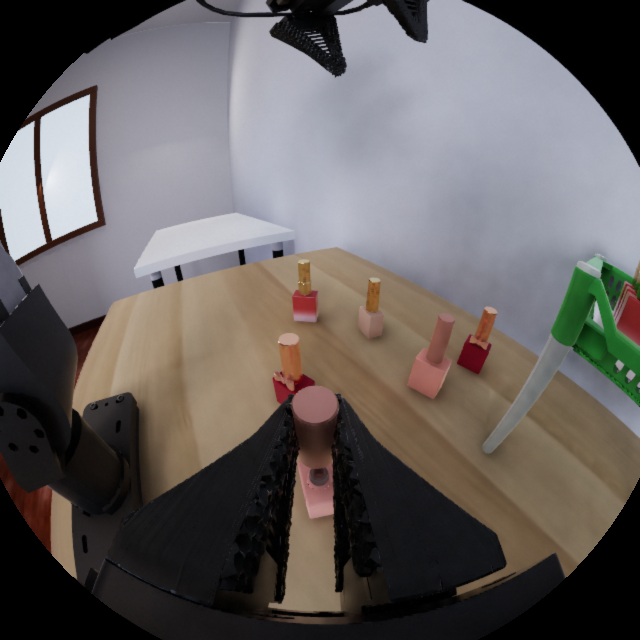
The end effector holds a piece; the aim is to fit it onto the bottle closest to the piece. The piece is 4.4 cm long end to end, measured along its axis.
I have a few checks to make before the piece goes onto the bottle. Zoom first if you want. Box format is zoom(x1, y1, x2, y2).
zoom(270, 370, 390, 490)
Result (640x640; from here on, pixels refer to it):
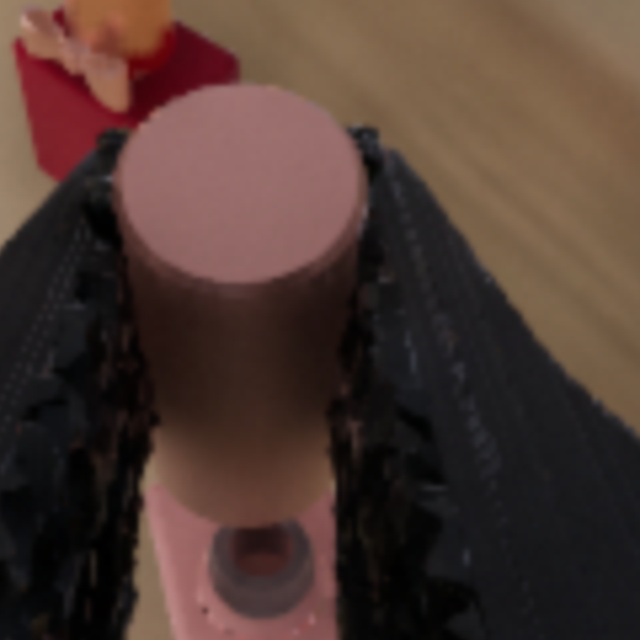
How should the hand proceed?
Swing the piece's rear end 6° to the far side, pivoting on its leading end. Then guide it straight on.
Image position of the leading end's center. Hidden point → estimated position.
(246, 436)
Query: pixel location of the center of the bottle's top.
(261, 547)
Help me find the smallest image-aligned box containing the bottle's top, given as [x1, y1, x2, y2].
[211, 505, 310, 591]
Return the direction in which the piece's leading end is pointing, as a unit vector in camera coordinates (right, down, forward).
[0.00, 0.78, 0.62]
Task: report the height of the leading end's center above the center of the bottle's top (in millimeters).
27.6
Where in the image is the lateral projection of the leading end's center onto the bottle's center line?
(255, 433)
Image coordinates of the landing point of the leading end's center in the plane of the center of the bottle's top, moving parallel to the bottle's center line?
(253, 550)
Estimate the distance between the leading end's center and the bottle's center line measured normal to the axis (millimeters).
0.8
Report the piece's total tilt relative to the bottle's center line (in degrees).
6
